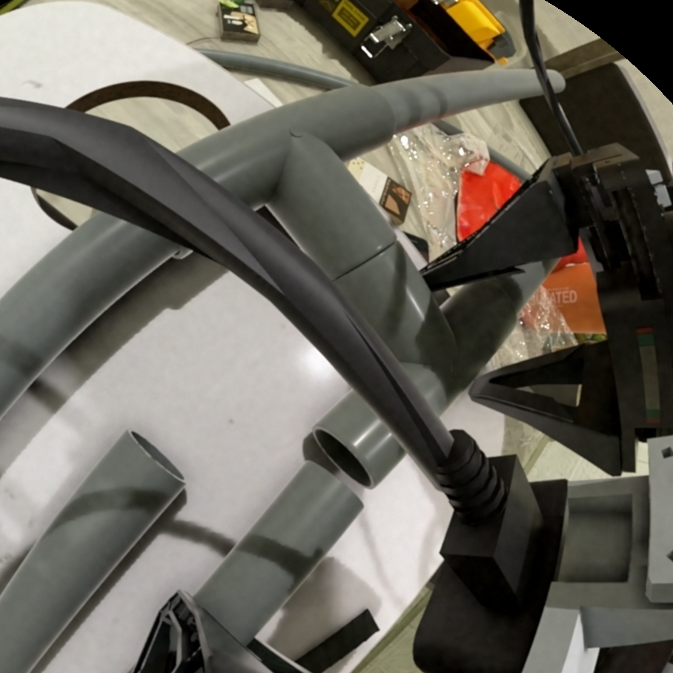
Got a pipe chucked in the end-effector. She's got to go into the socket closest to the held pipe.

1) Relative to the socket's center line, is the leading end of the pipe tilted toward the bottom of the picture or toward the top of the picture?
up
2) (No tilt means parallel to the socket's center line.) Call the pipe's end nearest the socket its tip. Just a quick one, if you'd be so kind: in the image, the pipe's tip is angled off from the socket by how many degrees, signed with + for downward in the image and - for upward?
-7°
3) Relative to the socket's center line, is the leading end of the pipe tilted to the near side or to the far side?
near side
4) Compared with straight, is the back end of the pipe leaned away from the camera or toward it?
Away from the camera
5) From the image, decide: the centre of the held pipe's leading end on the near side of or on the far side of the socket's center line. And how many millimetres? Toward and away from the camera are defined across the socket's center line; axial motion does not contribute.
near side, 1.9 mm
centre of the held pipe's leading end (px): (335,484)
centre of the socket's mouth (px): (342,457)
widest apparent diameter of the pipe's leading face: 75 px
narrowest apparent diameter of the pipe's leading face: 11 px
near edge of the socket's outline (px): (349,450)
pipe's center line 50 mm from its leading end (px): (244,592)
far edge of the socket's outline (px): (337,464)
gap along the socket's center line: 9.1 mm
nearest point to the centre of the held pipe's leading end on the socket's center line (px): (325,475)
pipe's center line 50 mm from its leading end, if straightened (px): (231,581)
